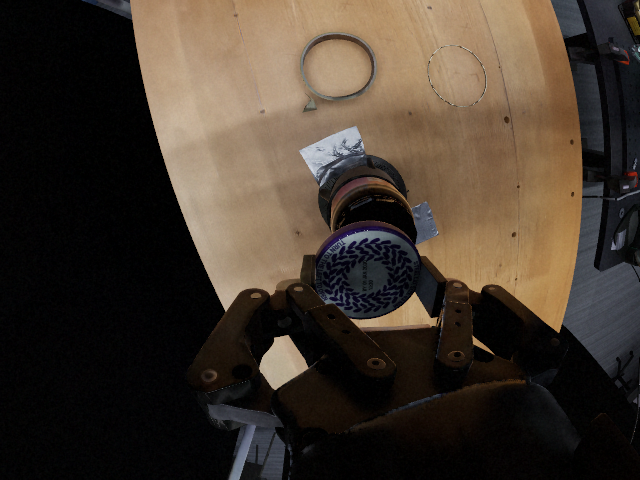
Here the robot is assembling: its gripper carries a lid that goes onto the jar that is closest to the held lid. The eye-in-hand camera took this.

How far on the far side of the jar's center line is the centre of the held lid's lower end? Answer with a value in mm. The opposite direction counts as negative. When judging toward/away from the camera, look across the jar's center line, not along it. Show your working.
Leading end at [366, 269], jar at [378, 239]
Gap along the axis ≈ 36.8 mm
Pushed straight on, it lands at [361, 246]
Its miss has a component of 1.6 px farther from the camera
Scale that way ≈ 1.26 px/mm
Offset = 1.6 / 1.26 = 1.3 mm
Final answer: 1.3
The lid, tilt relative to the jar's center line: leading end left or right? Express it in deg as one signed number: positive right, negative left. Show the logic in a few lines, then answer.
Leading end at [366, 269]
10 mm back along its center line: [368, 279]
If it were straight, that would be at [367, 277]
The difference has a component of 0.6 px right
At about 1.71 px/mm, that's 0.6 / 1.71 = 0.4 mm
Its rear end leans asin(0.4 / 10) = 2° that way, so its leading end points left
Final answer: -2
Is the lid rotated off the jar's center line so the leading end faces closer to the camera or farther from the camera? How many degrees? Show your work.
Leading end at [366, 269]
10 mm back along its center line: [368, 279]
If it were straight, that would be at [367, 277]
The difference has a component of 1.5 px farther from the camera
At about 1.48 px/mm, that's 1.5 / 1.48 = 1.0 mm
Its rear end leans asin(1.0 / 10) = 6° that way, so its leading end points closer to the camera
Final answer: 6 degrees closer
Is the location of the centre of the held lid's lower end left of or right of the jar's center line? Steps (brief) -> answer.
Leading end at [366, 269], jar at [378, 239]
Gap along the axis ≈ 36.8 mm
Pushed straight on, it lands at [361, 246]
Its miss has a component of 17.9 px left
Scale that way ≈ 1.36 px/mm
Offset = 17.9 / 1.36 = 13.2 mm
Final answer: Left
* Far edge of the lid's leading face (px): [377, 307]
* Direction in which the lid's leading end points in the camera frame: [-0.01, -0.45, 0.89]
